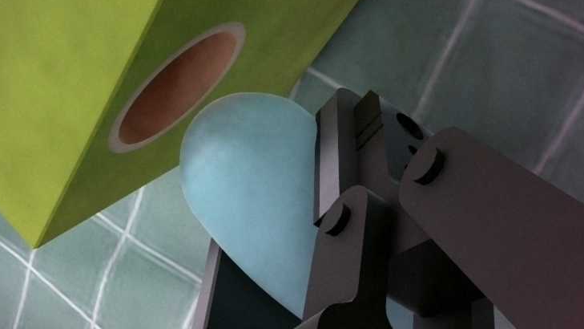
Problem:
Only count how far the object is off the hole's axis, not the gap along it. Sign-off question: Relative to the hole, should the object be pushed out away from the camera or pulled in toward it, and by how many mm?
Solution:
Out away from the camera, 2.6 mm
